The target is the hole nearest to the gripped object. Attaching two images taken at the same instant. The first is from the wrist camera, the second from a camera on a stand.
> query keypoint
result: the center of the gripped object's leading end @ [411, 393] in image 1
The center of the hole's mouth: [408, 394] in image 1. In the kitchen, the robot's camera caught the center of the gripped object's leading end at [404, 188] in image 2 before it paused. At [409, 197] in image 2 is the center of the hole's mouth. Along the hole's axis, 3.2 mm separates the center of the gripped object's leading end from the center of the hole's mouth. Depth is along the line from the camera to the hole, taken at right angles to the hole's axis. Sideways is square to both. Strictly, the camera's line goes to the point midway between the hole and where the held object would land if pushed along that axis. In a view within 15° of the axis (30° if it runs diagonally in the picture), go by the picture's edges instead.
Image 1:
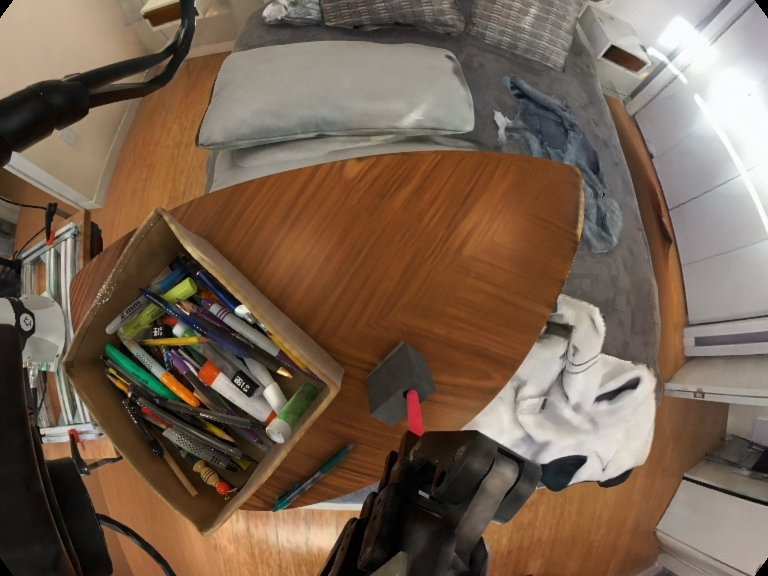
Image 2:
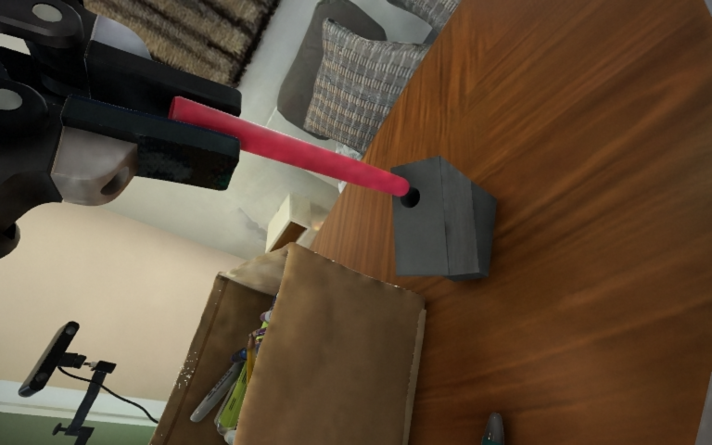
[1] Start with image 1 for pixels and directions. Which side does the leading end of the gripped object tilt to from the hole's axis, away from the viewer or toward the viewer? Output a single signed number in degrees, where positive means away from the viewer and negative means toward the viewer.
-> 12

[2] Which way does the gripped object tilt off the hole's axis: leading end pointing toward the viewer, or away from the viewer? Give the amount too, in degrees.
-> 12 degrees away

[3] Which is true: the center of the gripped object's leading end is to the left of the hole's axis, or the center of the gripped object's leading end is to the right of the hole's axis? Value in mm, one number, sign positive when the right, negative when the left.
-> 3

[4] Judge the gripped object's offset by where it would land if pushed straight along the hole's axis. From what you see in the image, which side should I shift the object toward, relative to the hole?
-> The left

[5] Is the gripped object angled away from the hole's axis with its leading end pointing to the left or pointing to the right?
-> Right

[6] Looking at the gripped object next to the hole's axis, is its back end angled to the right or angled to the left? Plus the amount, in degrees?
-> 4 degrees left

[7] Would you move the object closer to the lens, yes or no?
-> No

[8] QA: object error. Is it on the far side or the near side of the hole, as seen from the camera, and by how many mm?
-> Near side, 3 mm
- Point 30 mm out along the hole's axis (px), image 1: [415, 418]
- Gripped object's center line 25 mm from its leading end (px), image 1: [413, 408]
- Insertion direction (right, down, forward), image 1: [-0.10, -0.37, 0.93]
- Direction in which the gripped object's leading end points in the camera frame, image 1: [0.02, -0.19, 0.98]
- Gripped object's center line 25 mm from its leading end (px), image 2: [366, 176]
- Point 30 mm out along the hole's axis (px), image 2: [377, 184]
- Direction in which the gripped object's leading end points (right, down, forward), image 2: [0.74, 0.14, 0.66]
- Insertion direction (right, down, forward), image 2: [0.58, 0.11, 0.81]
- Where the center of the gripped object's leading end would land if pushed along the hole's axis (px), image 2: [407, 189]
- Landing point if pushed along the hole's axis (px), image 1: [411, 390]

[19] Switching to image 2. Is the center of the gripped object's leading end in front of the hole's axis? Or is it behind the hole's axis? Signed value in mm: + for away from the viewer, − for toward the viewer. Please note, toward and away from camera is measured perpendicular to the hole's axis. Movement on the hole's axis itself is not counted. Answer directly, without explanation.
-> 3

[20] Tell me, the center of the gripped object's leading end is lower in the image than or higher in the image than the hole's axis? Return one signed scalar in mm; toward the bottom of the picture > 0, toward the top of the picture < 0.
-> -3

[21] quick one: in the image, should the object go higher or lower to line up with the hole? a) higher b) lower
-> b
